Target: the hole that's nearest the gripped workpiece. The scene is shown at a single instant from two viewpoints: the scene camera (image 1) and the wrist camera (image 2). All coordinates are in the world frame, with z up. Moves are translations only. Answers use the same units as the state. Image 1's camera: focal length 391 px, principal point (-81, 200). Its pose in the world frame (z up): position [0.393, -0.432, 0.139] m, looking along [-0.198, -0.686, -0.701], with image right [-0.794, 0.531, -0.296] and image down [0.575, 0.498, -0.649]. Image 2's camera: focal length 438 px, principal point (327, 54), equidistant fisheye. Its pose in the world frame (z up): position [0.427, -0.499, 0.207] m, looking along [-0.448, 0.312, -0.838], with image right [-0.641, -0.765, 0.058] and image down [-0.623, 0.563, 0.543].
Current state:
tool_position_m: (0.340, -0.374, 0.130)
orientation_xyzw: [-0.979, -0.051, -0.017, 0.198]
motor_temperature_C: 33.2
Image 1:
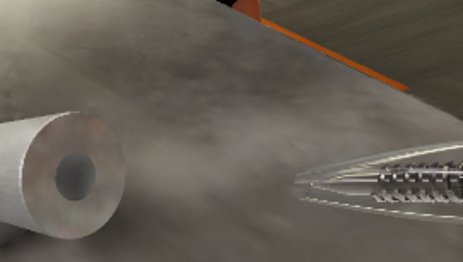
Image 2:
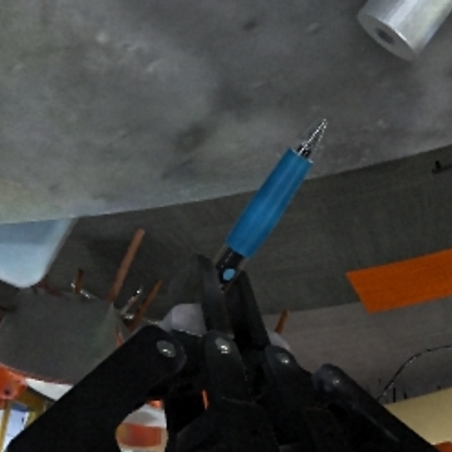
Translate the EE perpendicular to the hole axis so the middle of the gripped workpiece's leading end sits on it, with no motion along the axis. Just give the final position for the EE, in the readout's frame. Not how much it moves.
(0.342, -0.374, 0.131)
